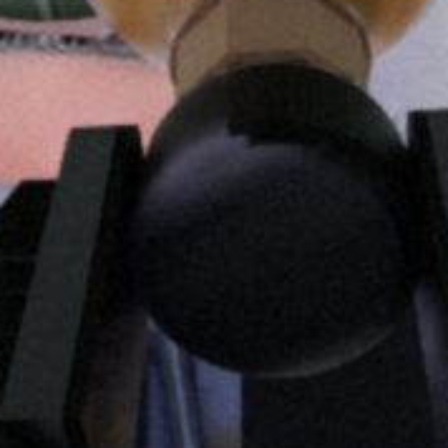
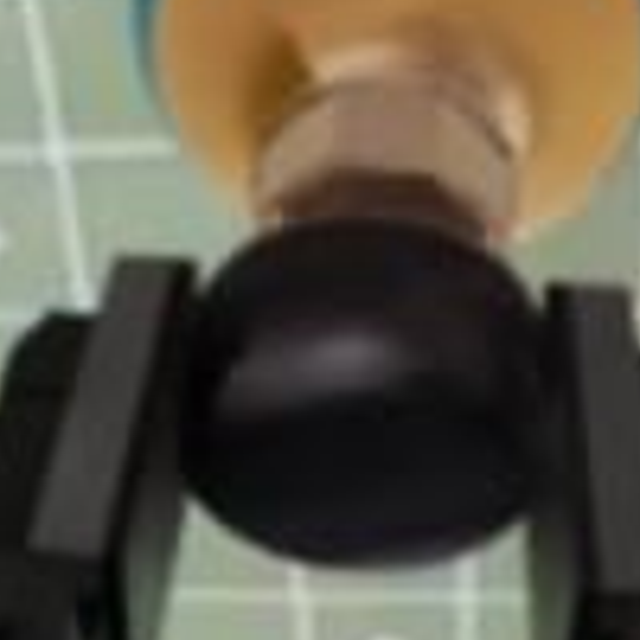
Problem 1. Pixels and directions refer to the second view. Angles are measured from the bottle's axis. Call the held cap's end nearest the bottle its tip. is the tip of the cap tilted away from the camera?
no
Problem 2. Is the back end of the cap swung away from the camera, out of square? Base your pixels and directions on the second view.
Yes
